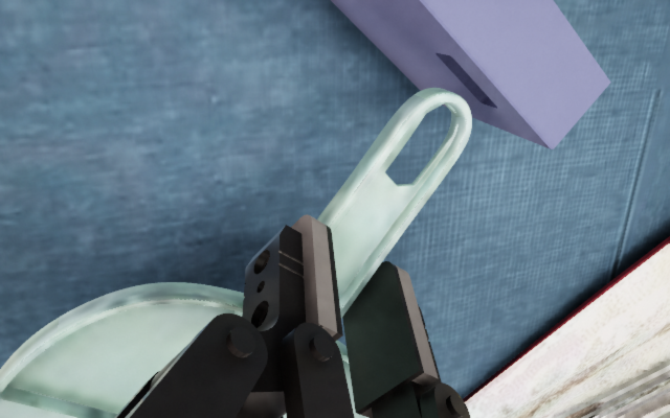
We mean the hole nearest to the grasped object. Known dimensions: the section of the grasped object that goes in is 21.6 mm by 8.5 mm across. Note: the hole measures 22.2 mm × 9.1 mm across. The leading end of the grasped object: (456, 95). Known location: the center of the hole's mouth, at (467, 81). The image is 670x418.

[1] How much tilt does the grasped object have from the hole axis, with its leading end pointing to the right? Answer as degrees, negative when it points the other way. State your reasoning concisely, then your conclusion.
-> Leading end at (456, 95)
30 mm back along its center line: (391, 185)
If it were straight, that would be at (385, 181)
The difference has a component of 7.5 px to the right
At about 3.62 px/mm, that's 7.5 / 3.62 = 2.1 mm
Its tail end leans asin(2.1 / 30) = 4° that way, so its leading end points to the left
So: -4
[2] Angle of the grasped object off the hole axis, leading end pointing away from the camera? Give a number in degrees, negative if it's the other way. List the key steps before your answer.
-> If it were straight, the grasped object would be seen about 78° from end-on
It's seen about 81° from end-on
Its tail end leans 81 - 78 = 3° further from the camera, so its leading end points nearer to the camera
So: -3
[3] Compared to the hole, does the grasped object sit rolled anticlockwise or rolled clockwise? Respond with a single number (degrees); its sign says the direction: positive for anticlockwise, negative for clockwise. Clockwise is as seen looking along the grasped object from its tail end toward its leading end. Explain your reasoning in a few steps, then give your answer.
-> Across its leading end, its midline runs from (443, 84) to (468, 105)
Matched to the hole, that would run from (443, 84) to (468, 105)
So it's rolled about 0°
So: 0
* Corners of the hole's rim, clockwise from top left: (433, 51), (451, 56), (499, 109), (480, 103)
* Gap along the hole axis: 4.6 mm
